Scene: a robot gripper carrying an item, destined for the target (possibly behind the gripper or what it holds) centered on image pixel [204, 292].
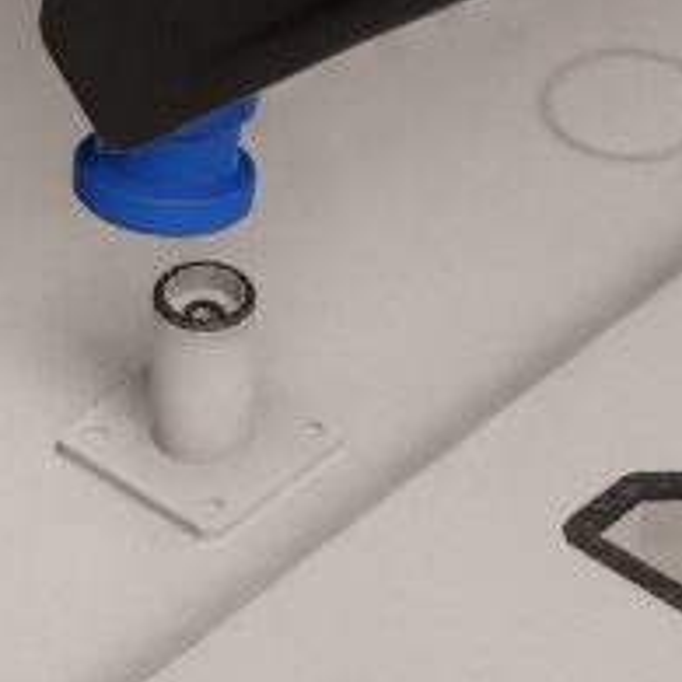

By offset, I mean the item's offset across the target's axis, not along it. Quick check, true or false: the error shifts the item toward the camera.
True
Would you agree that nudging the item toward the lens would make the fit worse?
Yes
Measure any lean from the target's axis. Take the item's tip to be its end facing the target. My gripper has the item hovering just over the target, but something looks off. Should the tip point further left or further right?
Further right.
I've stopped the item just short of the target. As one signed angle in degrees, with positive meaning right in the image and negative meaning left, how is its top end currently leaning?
5.1°
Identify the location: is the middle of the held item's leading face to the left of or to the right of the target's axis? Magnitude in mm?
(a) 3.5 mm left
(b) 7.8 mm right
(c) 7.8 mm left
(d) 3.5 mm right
a
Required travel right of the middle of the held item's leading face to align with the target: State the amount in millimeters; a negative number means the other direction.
3.5
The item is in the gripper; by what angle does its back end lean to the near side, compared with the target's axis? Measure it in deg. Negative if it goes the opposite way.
-12.9
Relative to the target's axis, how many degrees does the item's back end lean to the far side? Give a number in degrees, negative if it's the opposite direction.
12.9
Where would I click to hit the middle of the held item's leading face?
(162, 196)
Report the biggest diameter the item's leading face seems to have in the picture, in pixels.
184 px
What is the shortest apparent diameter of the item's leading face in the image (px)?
85 px
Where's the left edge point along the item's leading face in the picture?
(70, 187)
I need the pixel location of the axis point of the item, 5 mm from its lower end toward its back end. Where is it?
(168, 140)
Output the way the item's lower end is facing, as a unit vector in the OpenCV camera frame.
[-0.10, 0.87, 0.48]
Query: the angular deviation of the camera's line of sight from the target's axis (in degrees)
48.9°
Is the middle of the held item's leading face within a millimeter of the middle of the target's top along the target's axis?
no
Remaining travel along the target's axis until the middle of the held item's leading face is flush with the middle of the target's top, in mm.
13.5 mm
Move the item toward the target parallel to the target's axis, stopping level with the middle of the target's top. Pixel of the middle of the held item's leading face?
(160, 324)
